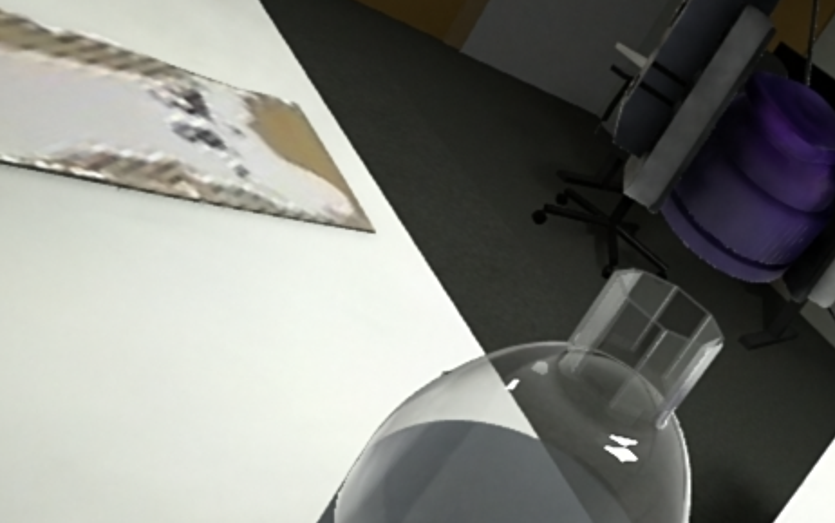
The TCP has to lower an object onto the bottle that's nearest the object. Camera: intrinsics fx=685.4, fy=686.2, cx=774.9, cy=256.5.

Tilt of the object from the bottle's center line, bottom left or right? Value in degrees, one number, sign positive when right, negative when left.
-4
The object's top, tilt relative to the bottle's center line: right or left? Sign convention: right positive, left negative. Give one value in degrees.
4
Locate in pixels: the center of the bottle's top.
(670, 305)
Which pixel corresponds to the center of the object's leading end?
(723, 219)
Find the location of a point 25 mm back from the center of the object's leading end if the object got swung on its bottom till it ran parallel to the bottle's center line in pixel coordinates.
(797, 114)
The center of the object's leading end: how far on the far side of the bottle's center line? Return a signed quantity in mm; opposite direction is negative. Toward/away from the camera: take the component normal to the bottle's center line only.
-1.3
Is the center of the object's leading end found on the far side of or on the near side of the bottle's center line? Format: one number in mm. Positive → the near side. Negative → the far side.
1.3
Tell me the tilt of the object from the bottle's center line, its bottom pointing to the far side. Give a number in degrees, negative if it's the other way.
18
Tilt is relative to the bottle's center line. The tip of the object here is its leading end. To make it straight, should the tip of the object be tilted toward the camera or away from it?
The tip should be tilted 18° toward the camera.
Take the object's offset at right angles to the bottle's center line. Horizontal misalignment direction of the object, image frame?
left
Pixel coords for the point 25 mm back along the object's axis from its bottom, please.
(800, 127)
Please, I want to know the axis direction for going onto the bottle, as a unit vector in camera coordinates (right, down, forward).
[-0.58, 0.79, 0.20]
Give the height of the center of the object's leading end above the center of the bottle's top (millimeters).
21.5 mm
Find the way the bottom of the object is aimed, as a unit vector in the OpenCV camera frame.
[-0.60, 0.64, 0.49]
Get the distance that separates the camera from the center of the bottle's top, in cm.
14.3 cm
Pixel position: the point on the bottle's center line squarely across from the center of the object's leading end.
(729, 222)
